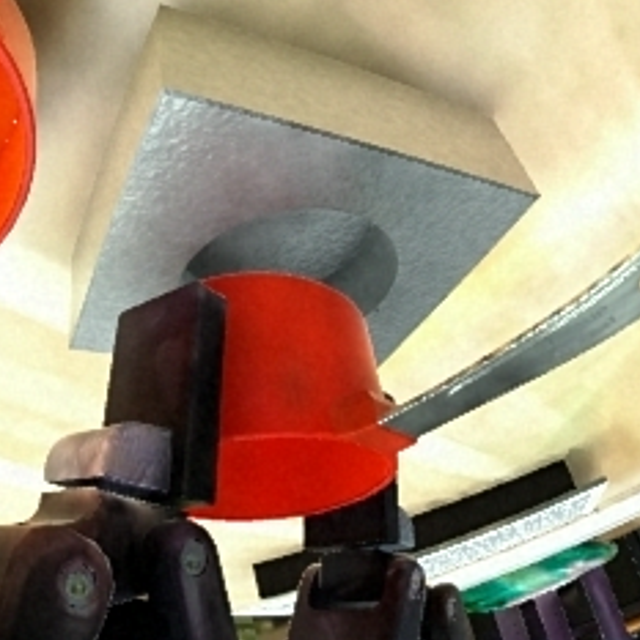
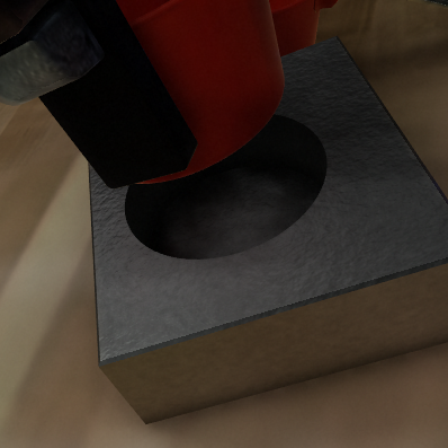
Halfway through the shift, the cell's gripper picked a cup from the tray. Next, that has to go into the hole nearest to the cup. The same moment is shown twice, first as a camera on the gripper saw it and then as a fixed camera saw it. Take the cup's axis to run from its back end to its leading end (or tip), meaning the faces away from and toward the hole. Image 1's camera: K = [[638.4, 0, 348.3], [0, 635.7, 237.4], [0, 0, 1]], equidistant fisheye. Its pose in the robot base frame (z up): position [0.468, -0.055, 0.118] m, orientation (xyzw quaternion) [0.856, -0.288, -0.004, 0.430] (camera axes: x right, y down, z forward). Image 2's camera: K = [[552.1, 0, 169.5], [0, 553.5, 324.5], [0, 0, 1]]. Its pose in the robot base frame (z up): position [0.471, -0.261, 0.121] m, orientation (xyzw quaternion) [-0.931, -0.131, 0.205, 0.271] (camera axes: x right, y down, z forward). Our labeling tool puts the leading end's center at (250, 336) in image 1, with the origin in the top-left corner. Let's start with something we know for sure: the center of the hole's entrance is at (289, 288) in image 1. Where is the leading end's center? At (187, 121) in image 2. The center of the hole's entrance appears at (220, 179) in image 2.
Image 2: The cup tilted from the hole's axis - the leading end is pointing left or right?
Right

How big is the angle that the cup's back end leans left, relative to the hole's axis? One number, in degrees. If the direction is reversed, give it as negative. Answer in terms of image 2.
3

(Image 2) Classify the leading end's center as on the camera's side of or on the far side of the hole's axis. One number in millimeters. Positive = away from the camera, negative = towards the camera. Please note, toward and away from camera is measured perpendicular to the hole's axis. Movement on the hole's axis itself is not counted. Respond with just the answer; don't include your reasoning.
10.6

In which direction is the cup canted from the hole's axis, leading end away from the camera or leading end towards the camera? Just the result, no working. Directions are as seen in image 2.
Towards

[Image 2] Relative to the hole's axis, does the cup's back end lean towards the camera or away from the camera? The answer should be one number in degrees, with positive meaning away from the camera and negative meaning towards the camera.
5

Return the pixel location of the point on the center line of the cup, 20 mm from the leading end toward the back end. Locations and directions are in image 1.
(257, 418)

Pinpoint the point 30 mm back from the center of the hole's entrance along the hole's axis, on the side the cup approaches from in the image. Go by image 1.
(317, 400)

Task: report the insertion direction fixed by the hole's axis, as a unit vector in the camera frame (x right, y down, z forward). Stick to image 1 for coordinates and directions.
[-0.24, -0.74, 0.63]

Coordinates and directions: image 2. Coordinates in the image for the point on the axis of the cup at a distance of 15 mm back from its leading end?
(164, 66)

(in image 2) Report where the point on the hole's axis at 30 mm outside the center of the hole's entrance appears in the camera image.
(186, 73)

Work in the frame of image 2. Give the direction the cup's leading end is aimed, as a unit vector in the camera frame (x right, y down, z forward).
[0.37, 0.60, 0.71]

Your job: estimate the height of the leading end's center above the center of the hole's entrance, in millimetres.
12.3

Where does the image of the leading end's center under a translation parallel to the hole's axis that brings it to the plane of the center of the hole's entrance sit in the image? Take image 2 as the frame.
(200, 160)

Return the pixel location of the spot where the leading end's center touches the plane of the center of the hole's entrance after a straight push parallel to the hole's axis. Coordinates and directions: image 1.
(242, 292)

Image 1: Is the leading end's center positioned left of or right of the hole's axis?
Left
